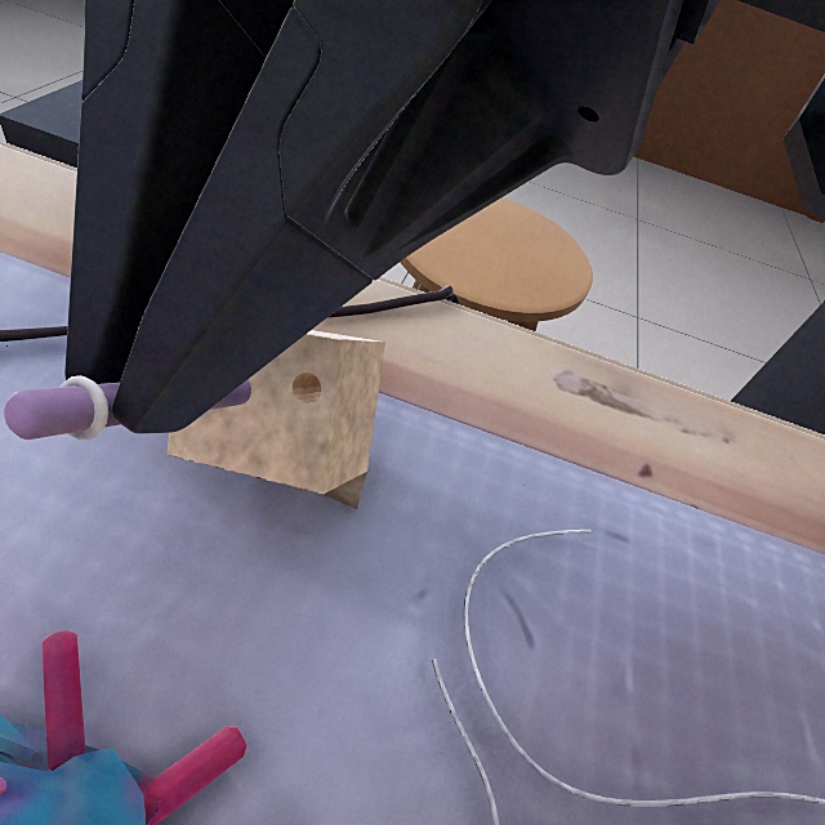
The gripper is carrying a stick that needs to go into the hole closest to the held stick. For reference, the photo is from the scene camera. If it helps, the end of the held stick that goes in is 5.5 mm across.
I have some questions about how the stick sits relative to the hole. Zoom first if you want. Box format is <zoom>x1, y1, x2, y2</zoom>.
<zoom>180, 280, 360, 460</zoom>
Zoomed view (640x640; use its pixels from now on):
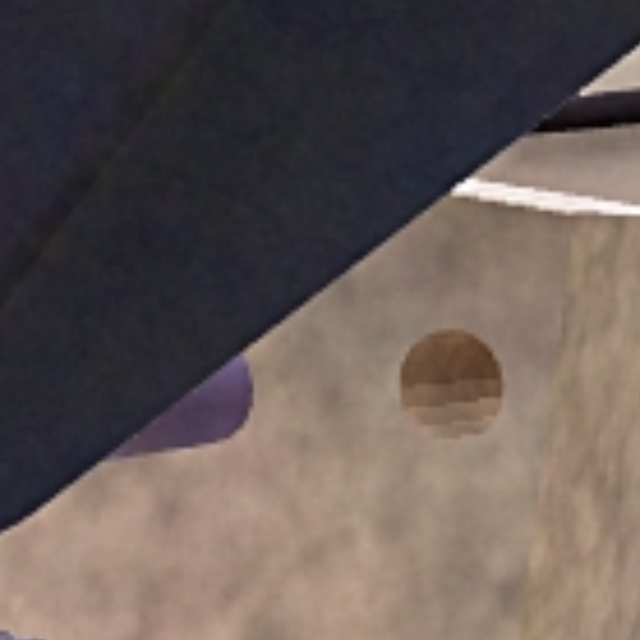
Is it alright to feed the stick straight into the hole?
No. Move the stick 1.3 mm down in the image and 1.1 mm farther from the camera. Then slide it straight in.
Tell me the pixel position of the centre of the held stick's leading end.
(215, 386)
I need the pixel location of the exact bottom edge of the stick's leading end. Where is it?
(223, 442)
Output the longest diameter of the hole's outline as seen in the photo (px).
116
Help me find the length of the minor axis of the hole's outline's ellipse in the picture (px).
103
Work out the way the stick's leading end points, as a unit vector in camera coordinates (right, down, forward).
[0.33, -0.12, 0.94]
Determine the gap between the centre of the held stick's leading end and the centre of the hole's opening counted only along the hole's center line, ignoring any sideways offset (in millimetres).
26.2
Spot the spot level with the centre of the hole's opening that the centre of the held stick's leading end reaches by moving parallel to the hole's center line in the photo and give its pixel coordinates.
(464, 363)
